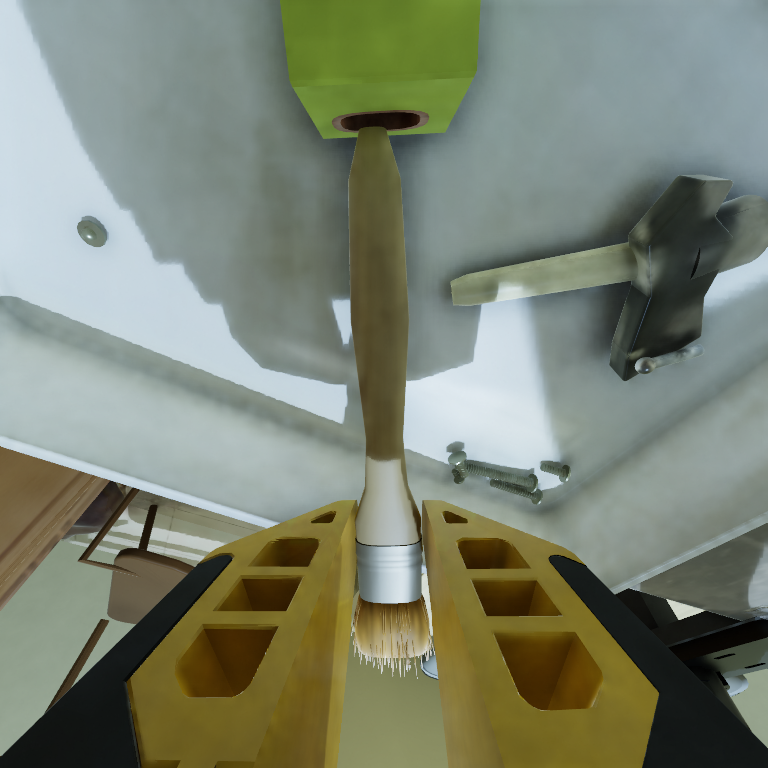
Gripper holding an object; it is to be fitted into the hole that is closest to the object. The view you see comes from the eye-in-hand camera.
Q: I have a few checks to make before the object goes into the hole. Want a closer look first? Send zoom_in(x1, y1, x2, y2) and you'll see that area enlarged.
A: zoom_in(240, 60, 520, 340)
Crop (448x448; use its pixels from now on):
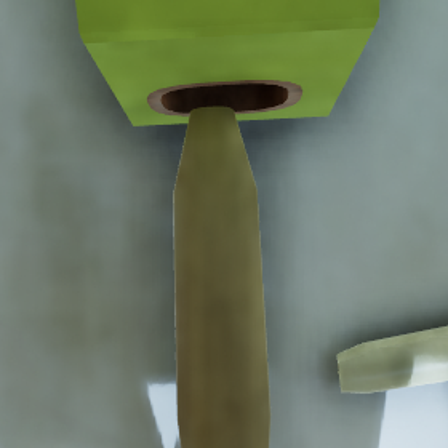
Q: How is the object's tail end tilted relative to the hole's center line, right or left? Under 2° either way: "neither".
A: neither
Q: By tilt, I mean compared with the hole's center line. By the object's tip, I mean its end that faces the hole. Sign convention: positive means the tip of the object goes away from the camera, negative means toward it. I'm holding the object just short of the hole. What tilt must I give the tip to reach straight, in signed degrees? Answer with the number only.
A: -4
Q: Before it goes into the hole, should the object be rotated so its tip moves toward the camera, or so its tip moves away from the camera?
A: It should be rotated so its tip moves toward the camera.
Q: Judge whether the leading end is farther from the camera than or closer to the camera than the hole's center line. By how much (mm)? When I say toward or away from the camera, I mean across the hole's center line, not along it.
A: Closer, 2.6 mm
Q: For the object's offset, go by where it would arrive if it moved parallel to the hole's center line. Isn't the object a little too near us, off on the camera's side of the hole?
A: Yes
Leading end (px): (212, 114)
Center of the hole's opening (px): (224, 99)
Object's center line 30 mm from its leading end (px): (222, 385)
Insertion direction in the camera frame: [-0.04, -0.92, -0.39]
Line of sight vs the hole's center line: 74°
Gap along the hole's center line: 2.0 mm
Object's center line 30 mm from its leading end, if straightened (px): (224, 383)
